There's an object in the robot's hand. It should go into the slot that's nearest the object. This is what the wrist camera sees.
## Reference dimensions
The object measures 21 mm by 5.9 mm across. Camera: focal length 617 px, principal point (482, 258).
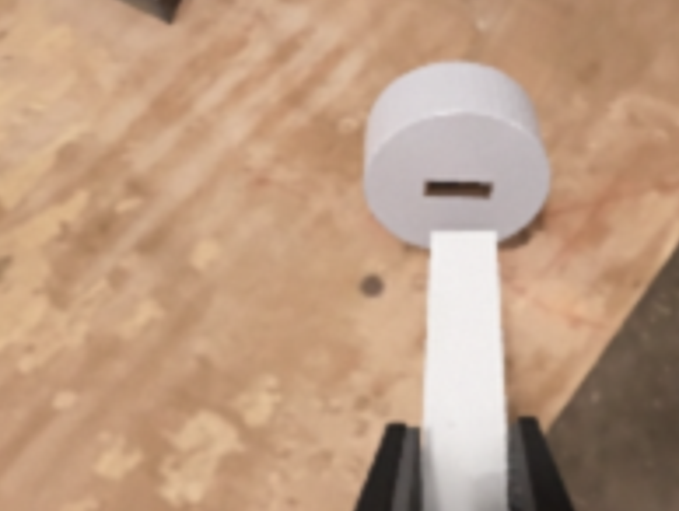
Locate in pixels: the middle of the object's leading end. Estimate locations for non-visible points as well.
(463, 237)
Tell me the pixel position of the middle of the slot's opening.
(458, 189)
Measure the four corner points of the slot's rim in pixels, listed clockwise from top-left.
(428, 181), (490, 183), (487, 197), (427, 195)
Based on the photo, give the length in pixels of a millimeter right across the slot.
2.8
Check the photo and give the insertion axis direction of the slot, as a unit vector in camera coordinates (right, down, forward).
[-0.09, -0.75, 0.65]
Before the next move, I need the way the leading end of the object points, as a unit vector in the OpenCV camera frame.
[-0.02, -0.75, 0.66]
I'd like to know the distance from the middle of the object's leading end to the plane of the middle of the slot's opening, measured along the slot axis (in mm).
24.0
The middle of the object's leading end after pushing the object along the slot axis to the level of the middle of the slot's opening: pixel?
(458, 188)
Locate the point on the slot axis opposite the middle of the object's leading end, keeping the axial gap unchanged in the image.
(463, 239)
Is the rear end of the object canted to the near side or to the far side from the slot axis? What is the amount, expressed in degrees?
0.5° to the near side
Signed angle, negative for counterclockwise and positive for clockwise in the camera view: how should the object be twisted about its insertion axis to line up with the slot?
7.7°
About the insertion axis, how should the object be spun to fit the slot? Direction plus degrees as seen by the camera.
CW 7.7°
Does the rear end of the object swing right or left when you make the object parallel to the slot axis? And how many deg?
3.9° right
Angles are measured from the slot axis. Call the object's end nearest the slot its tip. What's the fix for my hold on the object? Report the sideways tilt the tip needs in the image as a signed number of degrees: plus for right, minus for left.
-3.9°
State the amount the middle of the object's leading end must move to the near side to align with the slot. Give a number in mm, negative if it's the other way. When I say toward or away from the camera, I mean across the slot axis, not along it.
-0.6
